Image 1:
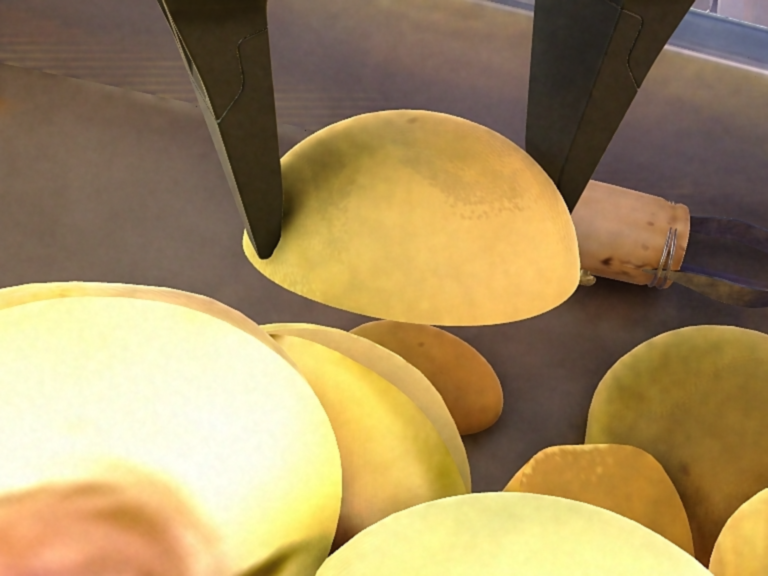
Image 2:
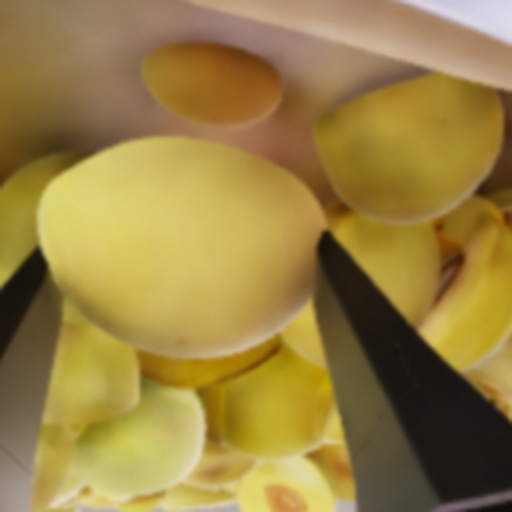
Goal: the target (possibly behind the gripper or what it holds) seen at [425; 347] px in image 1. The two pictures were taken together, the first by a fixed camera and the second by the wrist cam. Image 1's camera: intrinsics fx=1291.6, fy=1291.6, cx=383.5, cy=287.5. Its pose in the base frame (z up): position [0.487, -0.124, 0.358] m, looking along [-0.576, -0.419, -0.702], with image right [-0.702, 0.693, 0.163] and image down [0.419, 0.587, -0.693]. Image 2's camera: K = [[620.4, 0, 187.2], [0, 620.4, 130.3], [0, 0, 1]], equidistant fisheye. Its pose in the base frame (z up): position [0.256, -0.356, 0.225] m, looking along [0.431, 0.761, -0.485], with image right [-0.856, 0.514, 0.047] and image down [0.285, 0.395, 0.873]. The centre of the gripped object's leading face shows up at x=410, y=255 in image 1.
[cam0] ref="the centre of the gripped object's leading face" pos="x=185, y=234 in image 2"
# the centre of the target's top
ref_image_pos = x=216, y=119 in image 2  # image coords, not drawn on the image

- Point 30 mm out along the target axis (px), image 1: x=451, y=252
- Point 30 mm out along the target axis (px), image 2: x=225, y=229
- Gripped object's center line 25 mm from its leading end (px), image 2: x=189, y=327
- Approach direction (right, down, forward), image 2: [-0.05, -0.87, 0.49]
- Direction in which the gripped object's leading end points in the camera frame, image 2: [-0.03, -0.69, 0.73]
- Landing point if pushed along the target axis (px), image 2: x=180, y=121
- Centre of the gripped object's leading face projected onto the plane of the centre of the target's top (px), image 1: x=386, y=352
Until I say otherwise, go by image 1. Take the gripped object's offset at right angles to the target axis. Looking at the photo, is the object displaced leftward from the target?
Yes
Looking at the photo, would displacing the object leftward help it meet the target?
No
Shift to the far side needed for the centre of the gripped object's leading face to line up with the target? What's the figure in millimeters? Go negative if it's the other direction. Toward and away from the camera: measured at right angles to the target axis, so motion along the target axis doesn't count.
4.5
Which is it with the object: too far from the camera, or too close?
Too close to the camera, 4.5 mm.
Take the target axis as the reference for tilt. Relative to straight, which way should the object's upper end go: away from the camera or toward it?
Its upper end should go toward the camera.
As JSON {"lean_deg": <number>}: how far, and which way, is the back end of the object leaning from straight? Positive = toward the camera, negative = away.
{"lean_deg": -16}
